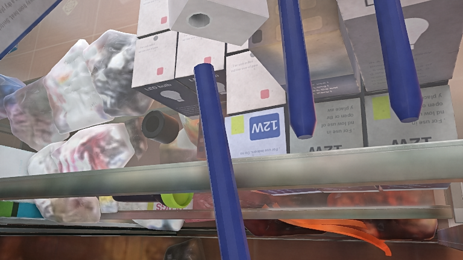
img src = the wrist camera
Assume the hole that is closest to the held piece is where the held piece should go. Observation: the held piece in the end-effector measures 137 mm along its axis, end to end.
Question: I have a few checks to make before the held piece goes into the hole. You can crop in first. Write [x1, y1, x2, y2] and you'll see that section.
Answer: [100, 0, 290, 190]
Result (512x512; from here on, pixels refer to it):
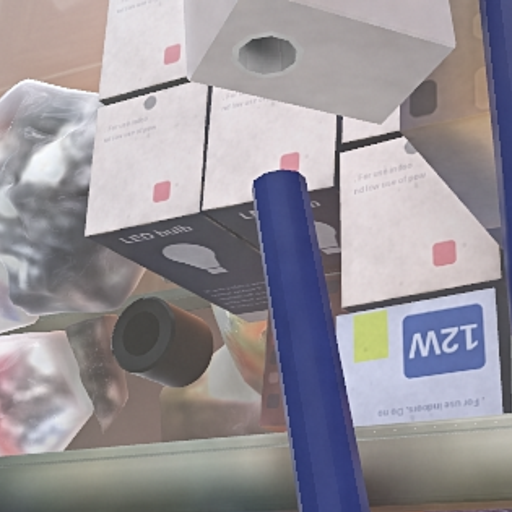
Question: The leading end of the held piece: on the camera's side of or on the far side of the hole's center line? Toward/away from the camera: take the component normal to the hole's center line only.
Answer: Camera's side
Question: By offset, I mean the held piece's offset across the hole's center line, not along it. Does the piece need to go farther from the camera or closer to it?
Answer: Farther from the camera, by 5.5 mm.
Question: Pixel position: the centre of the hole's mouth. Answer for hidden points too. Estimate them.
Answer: (267, 55)
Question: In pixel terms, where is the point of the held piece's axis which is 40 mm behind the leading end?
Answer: (324, 450)
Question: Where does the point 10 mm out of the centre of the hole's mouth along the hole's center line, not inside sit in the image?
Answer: (271, 109)
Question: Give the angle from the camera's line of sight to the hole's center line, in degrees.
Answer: 53°
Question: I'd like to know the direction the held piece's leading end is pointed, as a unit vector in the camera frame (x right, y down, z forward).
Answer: [-0.17, -0.93, 0.33]
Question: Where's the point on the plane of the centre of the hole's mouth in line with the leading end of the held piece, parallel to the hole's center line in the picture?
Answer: (266, 33)
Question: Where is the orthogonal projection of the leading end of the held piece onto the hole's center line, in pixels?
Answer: (279, 202)
